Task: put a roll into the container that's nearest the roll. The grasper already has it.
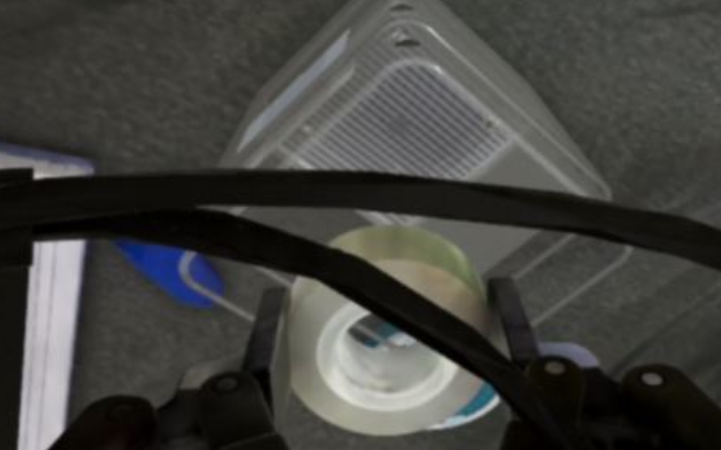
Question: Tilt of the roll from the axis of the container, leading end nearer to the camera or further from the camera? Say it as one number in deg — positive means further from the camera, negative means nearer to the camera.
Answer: 12

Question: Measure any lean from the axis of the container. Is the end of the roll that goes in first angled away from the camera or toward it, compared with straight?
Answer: away

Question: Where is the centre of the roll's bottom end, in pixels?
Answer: (388,310)

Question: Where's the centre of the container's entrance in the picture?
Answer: (412,260)

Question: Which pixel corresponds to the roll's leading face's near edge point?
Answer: (380,223)

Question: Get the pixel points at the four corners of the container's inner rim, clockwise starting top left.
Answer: (174,274), (412,54), (637,248), (412,407)

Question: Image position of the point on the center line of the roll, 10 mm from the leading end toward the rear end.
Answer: (389,332)

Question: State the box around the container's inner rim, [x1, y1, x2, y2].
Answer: [174, 54, 637, 407]

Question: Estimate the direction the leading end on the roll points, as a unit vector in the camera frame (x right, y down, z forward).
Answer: [-0.09, -0.38, 0.92]

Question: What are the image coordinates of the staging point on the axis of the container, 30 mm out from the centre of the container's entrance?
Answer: (420,339)

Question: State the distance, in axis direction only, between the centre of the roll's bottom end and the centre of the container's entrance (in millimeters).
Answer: 18.5

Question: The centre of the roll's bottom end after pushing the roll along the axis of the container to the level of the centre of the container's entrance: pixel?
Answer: (385,264)

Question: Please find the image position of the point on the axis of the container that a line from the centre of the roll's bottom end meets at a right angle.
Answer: (417,306)

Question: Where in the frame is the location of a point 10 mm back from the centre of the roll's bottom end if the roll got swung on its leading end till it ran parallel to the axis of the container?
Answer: (390,338)
